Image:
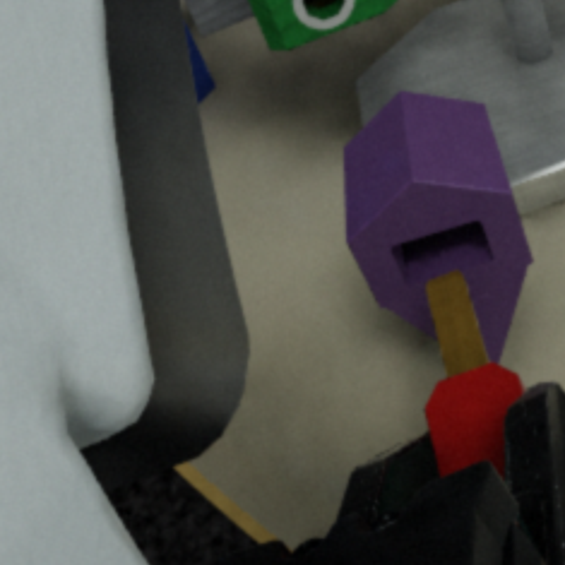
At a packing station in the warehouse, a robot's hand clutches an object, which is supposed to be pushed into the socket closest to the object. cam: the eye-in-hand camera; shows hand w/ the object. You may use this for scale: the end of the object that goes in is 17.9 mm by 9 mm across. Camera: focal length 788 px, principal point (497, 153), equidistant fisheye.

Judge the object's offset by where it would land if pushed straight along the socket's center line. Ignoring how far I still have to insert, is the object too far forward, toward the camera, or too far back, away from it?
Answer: It's too far forward.
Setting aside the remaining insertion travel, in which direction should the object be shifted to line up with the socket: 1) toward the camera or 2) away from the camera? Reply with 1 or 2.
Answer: 2
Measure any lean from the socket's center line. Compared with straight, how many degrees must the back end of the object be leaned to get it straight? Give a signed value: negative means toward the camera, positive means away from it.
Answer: -7°
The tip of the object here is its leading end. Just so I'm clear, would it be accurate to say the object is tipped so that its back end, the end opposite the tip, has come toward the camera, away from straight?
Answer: No
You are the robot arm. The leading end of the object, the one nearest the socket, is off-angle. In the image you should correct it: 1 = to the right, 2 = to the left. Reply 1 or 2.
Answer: 1
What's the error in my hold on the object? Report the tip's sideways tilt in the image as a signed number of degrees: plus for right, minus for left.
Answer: -3°
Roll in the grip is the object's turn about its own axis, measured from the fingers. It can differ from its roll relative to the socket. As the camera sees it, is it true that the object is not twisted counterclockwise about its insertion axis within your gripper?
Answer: Yes
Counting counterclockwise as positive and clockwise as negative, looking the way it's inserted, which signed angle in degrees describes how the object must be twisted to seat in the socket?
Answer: -4°
